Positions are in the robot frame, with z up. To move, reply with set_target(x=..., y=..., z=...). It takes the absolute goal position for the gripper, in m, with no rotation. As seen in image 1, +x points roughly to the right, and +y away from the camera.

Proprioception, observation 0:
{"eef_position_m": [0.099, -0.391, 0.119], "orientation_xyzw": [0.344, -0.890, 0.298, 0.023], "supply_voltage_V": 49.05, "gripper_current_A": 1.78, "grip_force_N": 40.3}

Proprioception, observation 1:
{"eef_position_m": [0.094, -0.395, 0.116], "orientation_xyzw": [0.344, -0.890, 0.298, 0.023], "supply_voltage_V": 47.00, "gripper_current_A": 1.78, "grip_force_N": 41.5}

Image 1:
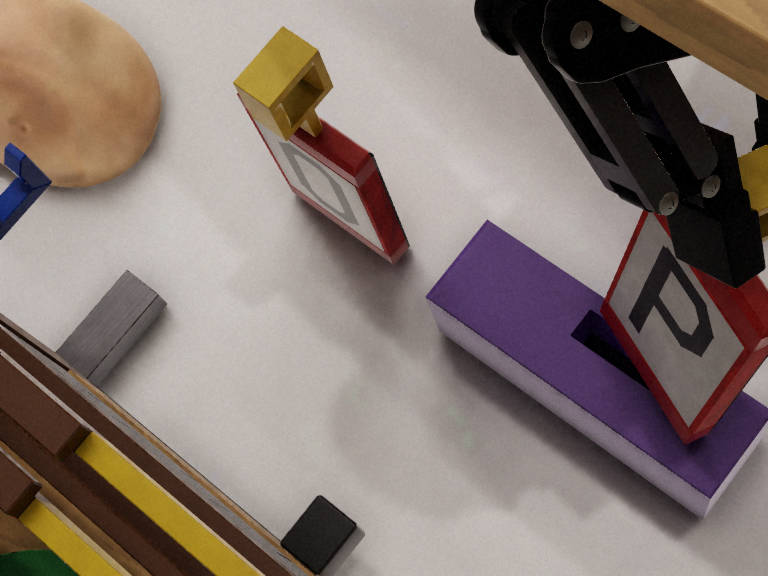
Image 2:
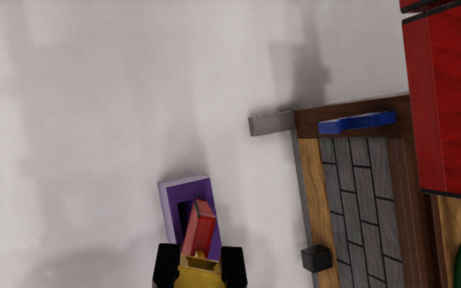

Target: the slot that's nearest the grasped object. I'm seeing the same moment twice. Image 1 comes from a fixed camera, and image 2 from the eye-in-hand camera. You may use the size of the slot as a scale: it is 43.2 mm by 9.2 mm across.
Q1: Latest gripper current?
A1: 1.78 A

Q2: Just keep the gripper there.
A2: set_target(x=0.094, y=-0.395, z=0.116)

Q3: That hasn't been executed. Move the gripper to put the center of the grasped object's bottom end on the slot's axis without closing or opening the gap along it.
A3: set_target(x=0.093, y=-0.393, z=0.116)
